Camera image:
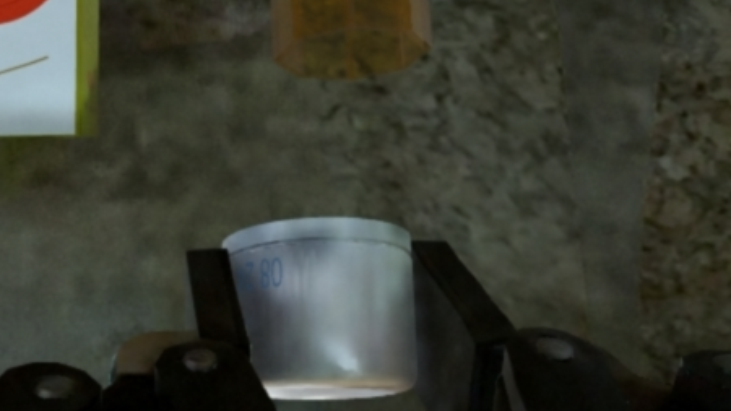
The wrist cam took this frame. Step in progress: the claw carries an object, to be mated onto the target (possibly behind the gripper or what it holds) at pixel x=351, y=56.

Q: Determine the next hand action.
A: Swing the object's rear end 5° to the far side, pivoting on its leading end. Shift the object 8.0 mm right and 5.7 mm to the near side. Then slide it straight on.
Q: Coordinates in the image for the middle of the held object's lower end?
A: [314, 242]
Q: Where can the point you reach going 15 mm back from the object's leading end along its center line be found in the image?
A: [319, 332]
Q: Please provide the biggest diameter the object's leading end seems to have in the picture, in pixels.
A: 188
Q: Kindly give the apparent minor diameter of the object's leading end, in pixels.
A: 46
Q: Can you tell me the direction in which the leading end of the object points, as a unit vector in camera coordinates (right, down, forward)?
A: [0.01, -0.95, 0.30]
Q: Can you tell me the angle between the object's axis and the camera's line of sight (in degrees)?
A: 75
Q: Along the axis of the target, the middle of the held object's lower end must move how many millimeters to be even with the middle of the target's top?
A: 30.1 mm
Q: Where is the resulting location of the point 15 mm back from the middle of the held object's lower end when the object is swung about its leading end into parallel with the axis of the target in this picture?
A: [320, 333]
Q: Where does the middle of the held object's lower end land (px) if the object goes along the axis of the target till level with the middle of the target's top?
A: [304, 72]
